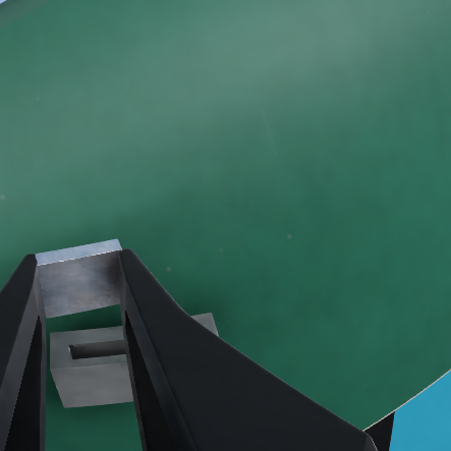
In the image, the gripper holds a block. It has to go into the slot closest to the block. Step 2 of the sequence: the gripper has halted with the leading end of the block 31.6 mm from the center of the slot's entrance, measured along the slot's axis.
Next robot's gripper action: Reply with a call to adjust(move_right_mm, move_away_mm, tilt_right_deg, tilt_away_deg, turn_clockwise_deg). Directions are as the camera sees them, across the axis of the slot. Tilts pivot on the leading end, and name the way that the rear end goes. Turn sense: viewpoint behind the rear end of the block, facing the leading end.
adjust(3.4, 5.6, -4, -1, 11)
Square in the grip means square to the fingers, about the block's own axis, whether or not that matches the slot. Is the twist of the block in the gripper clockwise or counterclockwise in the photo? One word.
counterclockwise
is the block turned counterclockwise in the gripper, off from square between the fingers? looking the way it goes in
yes
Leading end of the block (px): (83, 305)
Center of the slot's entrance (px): (103, 349)
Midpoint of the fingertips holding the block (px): (79, 270)
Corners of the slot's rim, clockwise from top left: (68, 345), (136, 337), (139, 352), (69, 359)
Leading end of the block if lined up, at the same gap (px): (93, 287)
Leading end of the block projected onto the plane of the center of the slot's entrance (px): (95, 365)
